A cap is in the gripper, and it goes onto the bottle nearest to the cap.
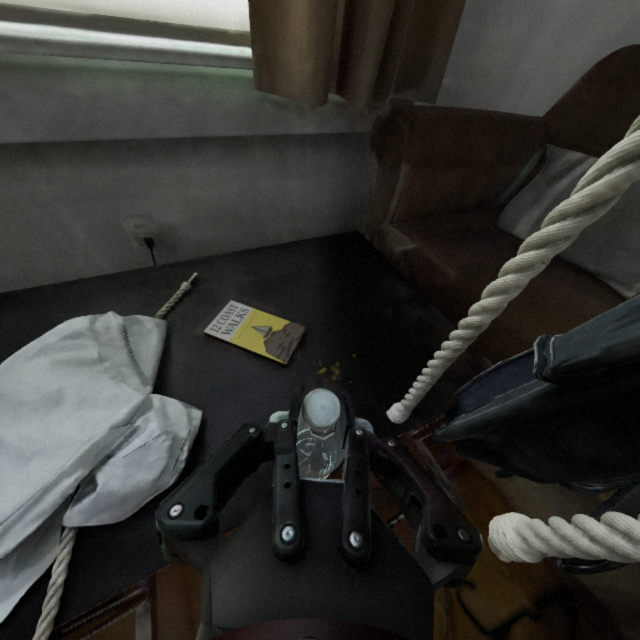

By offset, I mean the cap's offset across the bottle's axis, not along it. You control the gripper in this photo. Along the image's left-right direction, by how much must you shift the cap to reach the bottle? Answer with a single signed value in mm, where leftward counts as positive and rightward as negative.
-3.7 mm
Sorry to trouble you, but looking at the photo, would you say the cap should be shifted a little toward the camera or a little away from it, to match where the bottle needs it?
toward
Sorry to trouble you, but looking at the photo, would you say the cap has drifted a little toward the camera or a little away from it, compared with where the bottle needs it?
away
